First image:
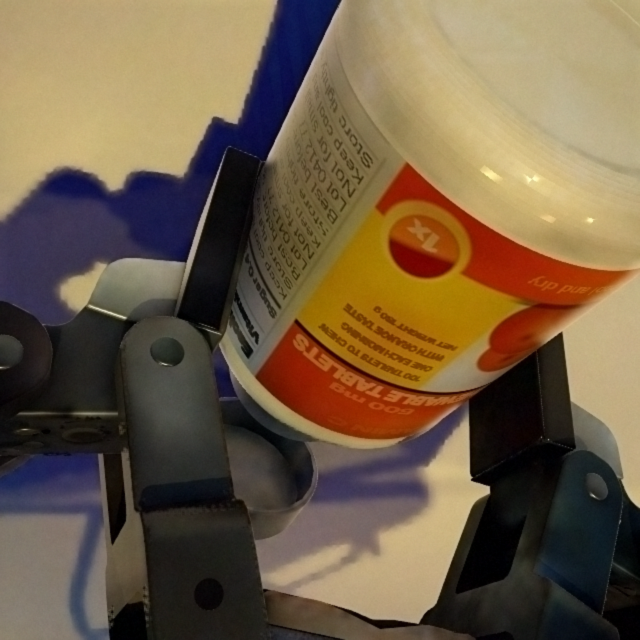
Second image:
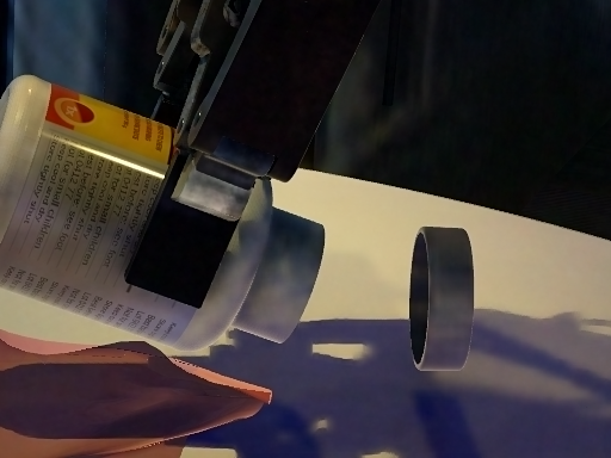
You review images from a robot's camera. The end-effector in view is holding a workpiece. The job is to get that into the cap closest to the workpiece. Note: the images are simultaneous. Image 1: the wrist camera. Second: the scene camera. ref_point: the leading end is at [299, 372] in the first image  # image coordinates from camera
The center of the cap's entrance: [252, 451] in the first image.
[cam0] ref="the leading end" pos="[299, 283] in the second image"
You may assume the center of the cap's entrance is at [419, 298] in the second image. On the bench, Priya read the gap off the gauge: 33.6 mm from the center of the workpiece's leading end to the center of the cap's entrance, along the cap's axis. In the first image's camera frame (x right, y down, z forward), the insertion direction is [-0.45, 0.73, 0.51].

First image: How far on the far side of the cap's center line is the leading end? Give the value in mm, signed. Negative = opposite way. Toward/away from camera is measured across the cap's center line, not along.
-4.5

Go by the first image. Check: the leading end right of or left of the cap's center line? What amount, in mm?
left, 0.5 mm

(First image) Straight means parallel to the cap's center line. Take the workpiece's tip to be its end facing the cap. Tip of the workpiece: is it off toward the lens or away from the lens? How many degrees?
Away from the lens, 19°

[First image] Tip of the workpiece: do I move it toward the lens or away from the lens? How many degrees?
Toward the lens, 19°
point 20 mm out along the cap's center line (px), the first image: [283, 401]
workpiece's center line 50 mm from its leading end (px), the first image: [403, 246]
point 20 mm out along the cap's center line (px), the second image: [347, 296]
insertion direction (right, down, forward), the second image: [1.00, 0.03, 0.09]
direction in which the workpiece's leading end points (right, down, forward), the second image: [0.92, 0.33, 0.22]
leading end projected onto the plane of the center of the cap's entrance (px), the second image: [421, 286]
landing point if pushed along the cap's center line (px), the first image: [244, 460]
